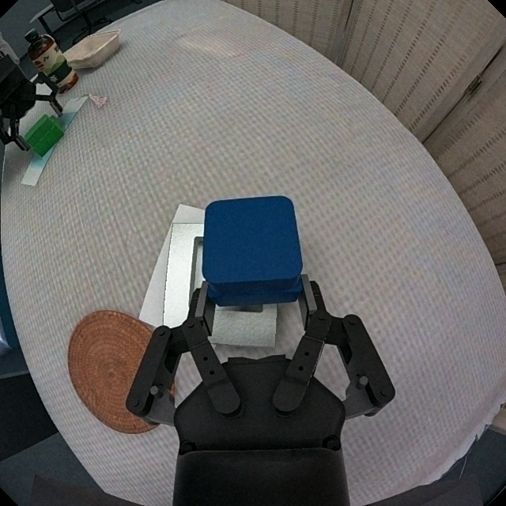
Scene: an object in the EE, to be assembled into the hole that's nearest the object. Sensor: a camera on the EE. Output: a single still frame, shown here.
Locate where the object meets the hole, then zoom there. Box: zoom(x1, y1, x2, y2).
zoom(140, 150, 390, 400)
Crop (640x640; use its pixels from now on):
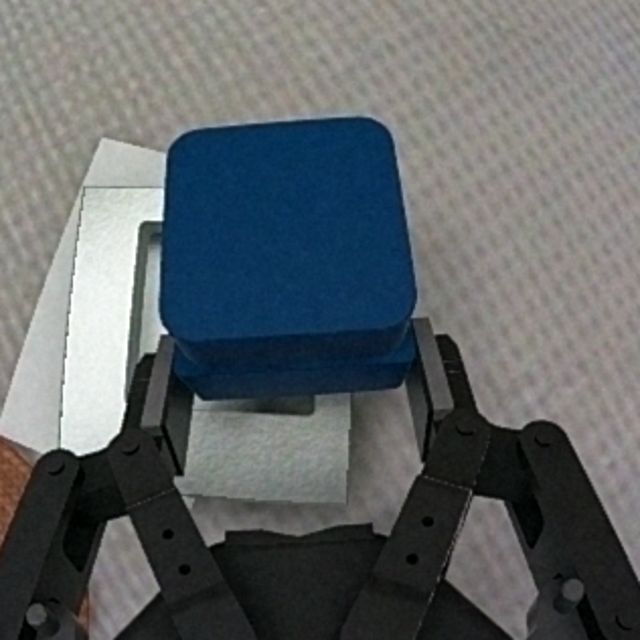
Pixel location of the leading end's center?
(294, 299)
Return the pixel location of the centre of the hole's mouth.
(222, 316)
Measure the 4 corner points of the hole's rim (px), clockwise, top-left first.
(139, 220), (322, 227), (314, 417), (123, 404)
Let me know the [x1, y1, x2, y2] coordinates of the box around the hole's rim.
[123, 220, 322, 417]
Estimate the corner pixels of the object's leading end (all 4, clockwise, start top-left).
(198, 220), (381, 207), (403, 388), (197, 401)
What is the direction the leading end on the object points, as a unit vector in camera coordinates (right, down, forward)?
[0.06, 0.42, 0.91]
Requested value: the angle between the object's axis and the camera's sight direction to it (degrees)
22
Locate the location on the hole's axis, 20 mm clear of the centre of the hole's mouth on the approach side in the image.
(214, 308)
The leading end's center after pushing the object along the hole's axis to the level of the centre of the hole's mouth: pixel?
(295, 307)
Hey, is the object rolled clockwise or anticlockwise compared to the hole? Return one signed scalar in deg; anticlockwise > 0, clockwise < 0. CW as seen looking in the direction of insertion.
+6
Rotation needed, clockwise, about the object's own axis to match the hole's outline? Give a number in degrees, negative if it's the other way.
+6
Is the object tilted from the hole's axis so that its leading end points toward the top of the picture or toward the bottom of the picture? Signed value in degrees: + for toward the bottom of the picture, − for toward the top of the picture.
+13
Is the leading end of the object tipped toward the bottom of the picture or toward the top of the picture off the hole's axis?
Down
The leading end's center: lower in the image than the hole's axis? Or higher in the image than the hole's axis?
Higher
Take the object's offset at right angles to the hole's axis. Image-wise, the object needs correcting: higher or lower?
Lower
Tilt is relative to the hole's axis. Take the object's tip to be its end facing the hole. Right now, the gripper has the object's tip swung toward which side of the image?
Right
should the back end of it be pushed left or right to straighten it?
right
